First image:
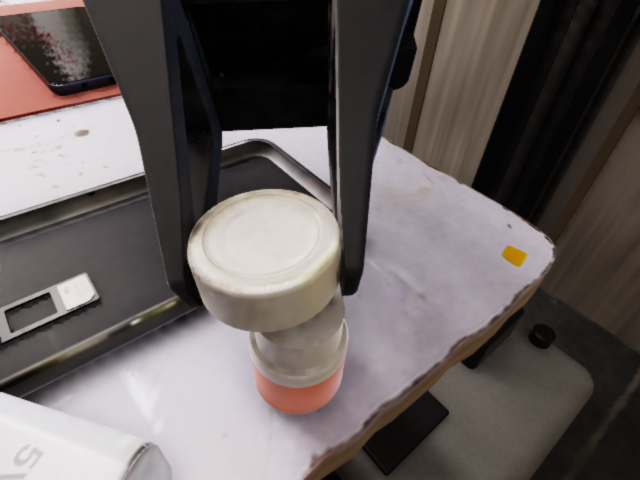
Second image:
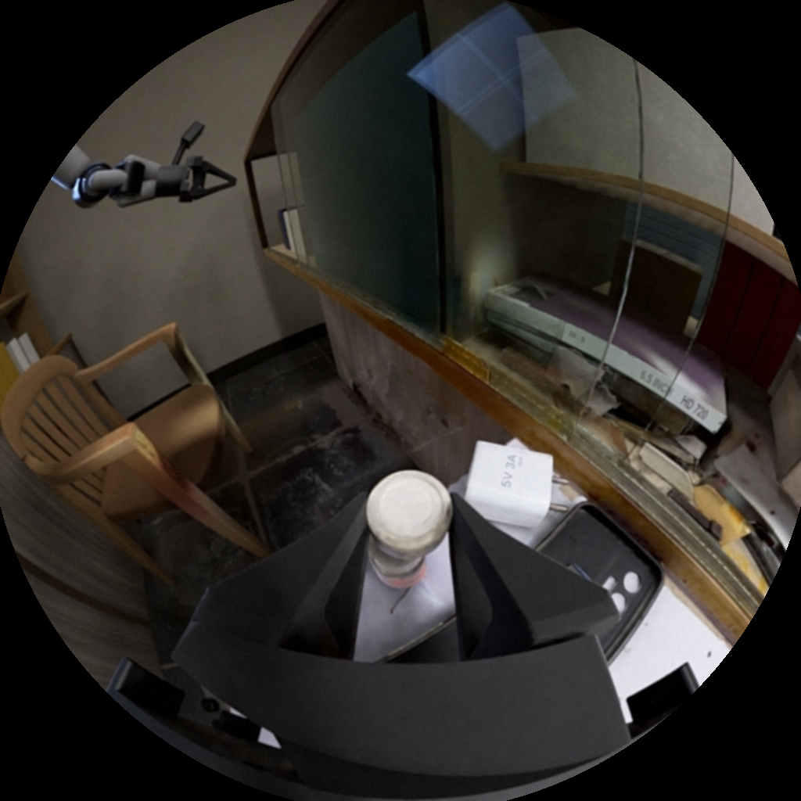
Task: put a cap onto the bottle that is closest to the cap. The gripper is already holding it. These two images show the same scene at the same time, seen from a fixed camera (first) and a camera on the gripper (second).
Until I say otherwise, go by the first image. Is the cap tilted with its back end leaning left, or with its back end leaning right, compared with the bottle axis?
Left

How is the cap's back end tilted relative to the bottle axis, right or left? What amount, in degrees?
Left, 3°

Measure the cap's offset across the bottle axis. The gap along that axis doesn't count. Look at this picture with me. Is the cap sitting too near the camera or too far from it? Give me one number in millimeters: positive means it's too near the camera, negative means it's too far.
+2.7 mm

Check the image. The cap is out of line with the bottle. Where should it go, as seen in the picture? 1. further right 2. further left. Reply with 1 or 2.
1

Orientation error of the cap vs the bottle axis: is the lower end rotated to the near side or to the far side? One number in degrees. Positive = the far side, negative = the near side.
-1
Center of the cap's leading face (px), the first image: (270, 272)
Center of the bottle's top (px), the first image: (298, 307)
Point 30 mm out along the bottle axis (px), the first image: (300, 218)
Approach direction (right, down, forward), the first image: [-0.05, 0.73, 0.68]
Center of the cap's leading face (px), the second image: (409, 520)
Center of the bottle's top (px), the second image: (396, 541)
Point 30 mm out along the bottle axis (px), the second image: (388, 512)
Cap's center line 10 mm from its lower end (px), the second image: (409, 510)
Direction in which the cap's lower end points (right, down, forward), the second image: [0.03, 0.73, 0.68]
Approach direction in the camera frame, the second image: [0.08, 0.74, 0.67]
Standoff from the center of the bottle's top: 16.5 mm
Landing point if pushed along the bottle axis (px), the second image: (411, 535)
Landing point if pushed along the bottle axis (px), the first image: (273, 316)

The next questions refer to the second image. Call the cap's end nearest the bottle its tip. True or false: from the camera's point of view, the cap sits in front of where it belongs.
False

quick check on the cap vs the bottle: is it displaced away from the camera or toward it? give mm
away from the camera, 1.3 mm

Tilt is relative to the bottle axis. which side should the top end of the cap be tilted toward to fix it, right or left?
left

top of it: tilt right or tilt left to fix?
left
